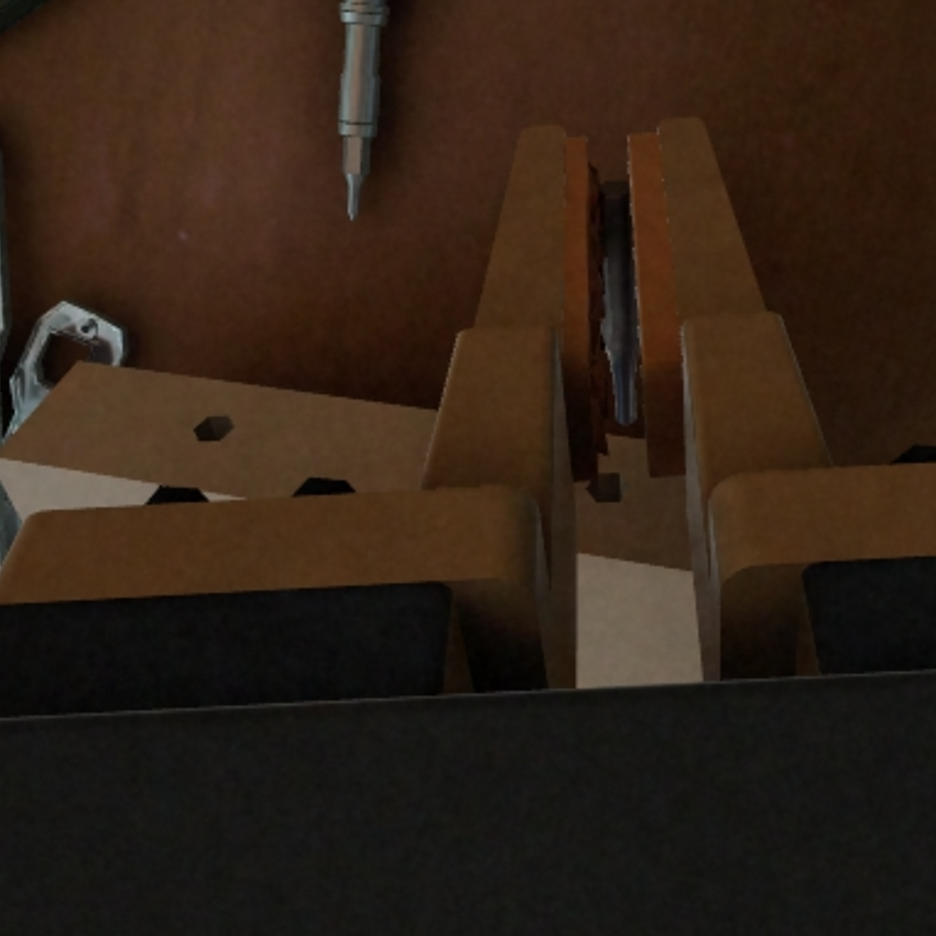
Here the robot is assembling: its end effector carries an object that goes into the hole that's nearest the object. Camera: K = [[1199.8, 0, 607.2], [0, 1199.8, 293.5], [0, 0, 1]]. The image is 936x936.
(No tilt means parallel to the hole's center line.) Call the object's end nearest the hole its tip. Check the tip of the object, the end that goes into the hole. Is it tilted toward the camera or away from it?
Toward the camera
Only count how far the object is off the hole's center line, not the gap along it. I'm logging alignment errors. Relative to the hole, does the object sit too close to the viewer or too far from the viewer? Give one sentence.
It sits too close to the viewer.
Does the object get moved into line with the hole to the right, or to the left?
left
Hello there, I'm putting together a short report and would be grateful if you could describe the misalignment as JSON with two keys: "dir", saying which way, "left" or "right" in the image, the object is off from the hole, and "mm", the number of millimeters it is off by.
{"dir": "right", "mm": 2.7}
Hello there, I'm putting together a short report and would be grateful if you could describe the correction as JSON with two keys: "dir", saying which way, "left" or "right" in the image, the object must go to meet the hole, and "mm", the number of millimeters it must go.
{"dir": "left", "mm": 2.7}
